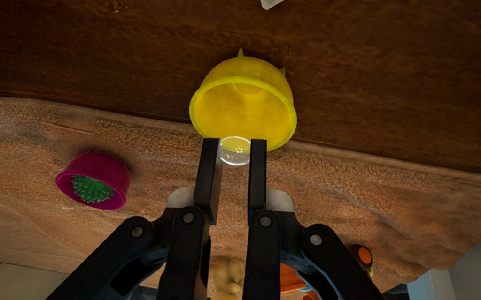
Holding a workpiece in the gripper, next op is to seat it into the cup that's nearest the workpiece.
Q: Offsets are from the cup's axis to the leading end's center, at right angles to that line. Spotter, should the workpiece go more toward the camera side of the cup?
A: No
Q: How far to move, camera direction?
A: 4.9 mm away from the camera.
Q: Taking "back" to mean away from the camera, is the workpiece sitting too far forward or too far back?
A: too far forward
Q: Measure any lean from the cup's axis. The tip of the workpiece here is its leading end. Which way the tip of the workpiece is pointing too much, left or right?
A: It points too much to the left.
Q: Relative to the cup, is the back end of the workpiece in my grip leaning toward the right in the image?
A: Yes
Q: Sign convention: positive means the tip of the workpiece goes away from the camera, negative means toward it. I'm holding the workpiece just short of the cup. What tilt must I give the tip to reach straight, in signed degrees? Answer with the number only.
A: -3
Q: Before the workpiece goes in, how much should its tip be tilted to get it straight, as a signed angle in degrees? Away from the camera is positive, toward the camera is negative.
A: -3°
